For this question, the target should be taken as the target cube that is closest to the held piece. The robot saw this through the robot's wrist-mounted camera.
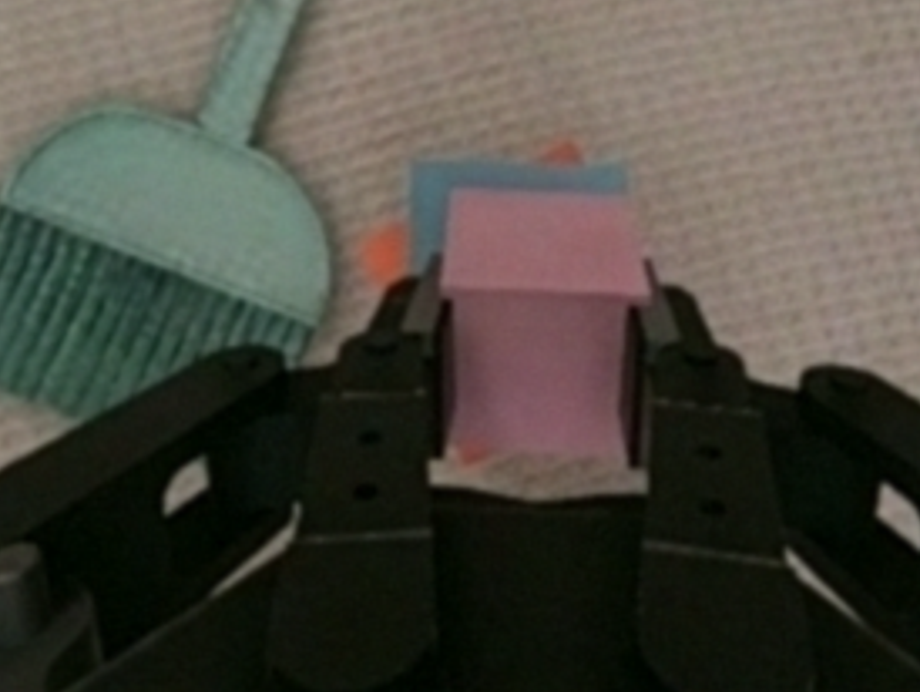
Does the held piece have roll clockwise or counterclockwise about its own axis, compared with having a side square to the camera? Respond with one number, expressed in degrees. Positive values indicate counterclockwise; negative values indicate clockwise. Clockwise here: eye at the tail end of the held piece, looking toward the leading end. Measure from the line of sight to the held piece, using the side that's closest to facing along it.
0

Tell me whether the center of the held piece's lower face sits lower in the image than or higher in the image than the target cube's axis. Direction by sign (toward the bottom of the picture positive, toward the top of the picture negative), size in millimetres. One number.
-0.5

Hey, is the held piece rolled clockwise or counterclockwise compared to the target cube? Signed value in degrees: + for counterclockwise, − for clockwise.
1

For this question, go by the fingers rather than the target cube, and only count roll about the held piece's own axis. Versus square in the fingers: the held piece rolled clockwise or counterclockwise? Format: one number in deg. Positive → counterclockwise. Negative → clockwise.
0

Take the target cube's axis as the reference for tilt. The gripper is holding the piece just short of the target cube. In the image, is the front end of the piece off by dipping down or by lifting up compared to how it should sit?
up

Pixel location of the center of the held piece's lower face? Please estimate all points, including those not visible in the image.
(538, 266)

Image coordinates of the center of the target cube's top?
(518, 272)

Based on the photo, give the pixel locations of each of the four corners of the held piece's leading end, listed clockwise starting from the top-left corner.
(452, 187), (629, 192), (617, 339), (455, 334)

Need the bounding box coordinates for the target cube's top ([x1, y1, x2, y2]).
[401, 158, 630, 389]

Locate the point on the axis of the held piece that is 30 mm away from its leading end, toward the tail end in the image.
(536, 357)

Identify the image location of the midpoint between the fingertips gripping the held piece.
(538, 316)

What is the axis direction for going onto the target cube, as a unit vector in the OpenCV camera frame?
[-0.07, 0.15, 0.99]

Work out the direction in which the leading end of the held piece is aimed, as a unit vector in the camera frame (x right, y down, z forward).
[0.06, -0.44, 0.90]

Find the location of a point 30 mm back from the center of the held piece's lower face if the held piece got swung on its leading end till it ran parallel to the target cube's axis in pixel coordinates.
(560, 257)

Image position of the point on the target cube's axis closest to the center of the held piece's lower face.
(526, 269)

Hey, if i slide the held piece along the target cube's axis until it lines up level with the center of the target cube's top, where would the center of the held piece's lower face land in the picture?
(530, 270)
